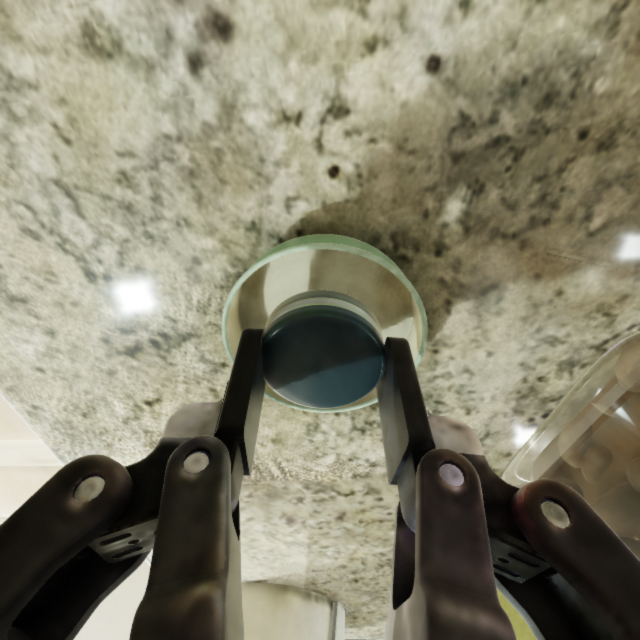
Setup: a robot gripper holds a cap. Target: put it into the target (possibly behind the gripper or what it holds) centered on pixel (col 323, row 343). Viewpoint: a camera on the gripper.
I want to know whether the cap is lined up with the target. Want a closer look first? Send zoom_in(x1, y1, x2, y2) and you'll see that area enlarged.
zoom_in(170, 190, 500, 520)
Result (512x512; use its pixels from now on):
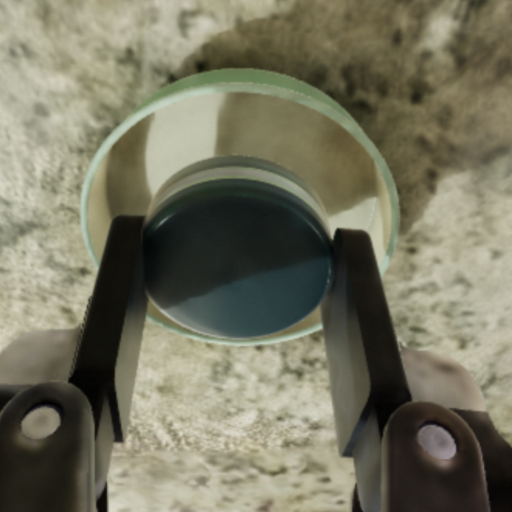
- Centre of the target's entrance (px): (237, 237)
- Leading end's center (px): (236, 233)
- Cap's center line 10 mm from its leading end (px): (235, 263)
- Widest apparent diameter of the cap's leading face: 182 px
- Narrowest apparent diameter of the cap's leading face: 145 px
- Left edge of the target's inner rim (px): (86, 228)
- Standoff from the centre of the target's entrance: 3.2 mm
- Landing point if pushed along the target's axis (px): (237, 225)
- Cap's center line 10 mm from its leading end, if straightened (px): (234, 262)
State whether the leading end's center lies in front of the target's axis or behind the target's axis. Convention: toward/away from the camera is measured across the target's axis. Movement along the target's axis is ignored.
In front
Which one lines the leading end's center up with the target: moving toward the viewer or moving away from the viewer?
Away
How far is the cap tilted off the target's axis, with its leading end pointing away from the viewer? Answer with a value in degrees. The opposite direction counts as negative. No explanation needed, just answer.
-1
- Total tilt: 1 degree
